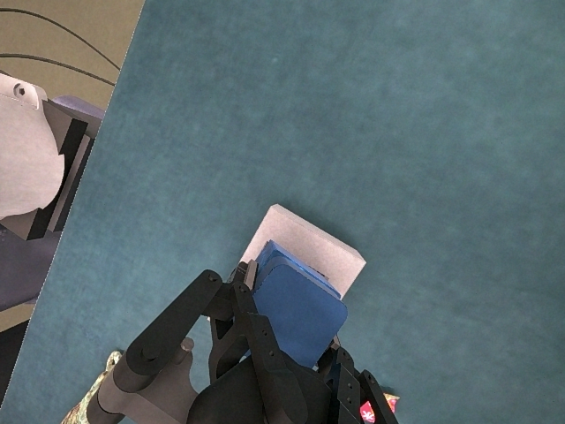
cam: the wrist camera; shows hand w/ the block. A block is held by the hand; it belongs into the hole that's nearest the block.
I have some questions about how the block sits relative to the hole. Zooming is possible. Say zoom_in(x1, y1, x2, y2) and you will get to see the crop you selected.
zoom_in(180, 180, 370, 370)
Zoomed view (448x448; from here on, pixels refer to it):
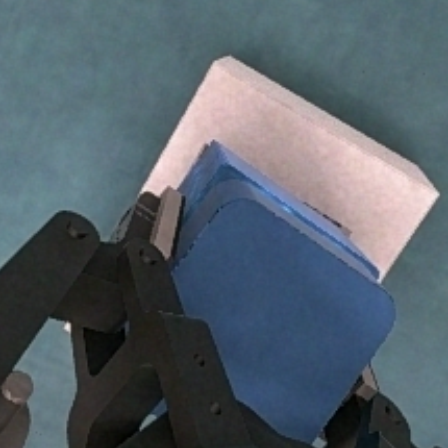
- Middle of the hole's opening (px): (235, 255)
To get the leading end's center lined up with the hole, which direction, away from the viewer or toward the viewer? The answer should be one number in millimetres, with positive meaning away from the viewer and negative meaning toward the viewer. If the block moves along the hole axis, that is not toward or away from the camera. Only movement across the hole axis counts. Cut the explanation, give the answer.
7.8
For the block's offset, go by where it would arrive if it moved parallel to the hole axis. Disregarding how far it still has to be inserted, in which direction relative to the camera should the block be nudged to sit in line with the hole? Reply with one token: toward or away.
away
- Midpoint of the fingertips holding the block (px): (242, 269)
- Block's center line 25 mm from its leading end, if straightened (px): (218, 287)
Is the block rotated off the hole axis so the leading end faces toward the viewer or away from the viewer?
Away
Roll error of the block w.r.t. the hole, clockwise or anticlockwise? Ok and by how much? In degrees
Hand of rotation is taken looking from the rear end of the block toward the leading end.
7° clockwise
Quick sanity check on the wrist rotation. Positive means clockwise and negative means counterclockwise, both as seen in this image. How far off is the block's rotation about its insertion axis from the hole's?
7°
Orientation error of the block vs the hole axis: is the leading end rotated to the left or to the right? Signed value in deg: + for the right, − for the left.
-15
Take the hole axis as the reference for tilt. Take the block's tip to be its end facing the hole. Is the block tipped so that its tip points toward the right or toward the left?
Its tip points toward the left.
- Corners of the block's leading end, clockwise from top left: (213, 138), (342, 230), (247, 364), (110, 278)
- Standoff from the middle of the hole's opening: 15.7 mm
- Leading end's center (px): (230, 253)
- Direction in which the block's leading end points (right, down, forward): [-0.15, -0.06, 0.99]
